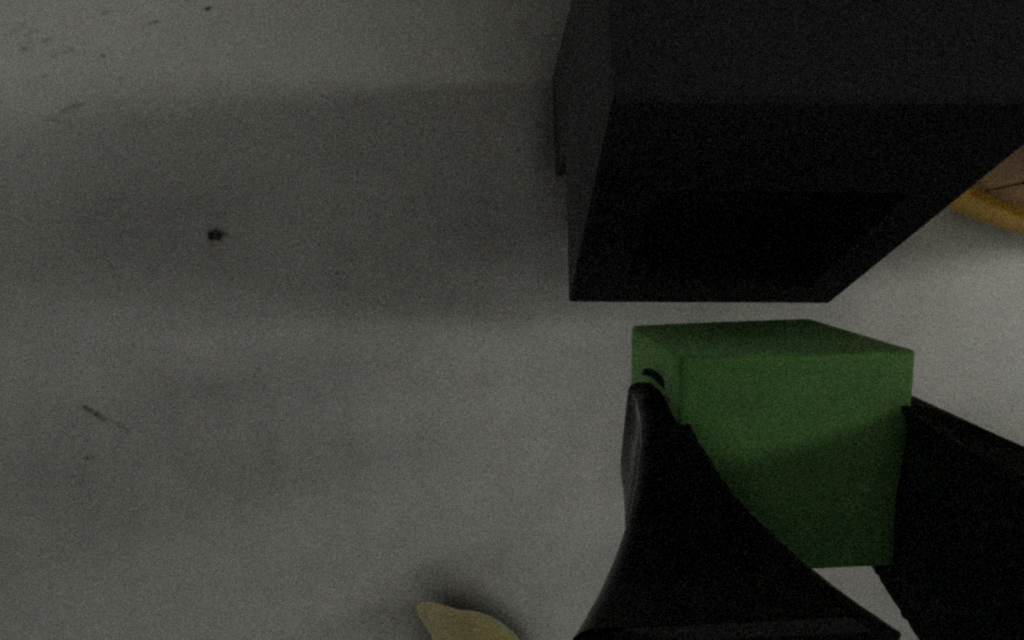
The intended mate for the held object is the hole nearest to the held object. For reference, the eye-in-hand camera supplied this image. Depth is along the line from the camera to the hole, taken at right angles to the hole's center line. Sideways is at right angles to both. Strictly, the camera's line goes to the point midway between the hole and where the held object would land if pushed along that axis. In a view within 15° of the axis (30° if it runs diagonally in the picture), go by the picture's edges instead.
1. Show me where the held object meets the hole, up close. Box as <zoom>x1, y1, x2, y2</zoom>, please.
<zoom>520, 150, 990, 620</zoom>
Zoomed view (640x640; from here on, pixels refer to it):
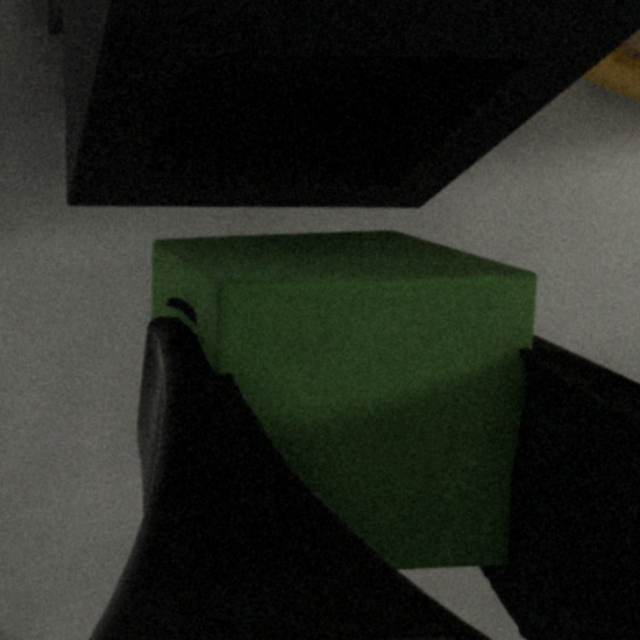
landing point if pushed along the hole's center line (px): (305, 131)
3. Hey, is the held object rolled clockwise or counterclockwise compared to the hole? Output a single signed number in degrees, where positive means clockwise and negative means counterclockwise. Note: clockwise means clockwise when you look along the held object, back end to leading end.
1
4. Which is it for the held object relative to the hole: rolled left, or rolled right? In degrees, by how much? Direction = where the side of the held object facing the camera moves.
right, 1 deg
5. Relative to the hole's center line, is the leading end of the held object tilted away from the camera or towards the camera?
towards
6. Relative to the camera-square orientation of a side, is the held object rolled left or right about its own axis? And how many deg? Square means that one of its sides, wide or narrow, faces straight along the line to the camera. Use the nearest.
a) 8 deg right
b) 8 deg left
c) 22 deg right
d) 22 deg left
c
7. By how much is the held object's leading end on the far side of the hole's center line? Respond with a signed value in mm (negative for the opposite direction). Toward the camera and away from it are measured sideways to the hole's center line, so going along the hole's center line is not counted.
0
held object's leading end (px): (319, 251)
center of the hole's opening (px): (307, 130)
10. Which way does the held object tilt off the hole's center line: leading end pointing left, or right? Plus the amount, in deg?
right, 8 deg
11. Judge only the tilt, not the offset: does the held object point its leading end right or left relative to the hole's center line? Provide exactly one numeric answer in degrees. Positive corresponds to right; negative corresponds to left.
8
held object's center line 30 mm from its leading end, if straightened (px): (350, 502)
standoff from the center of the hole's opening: 16 mm
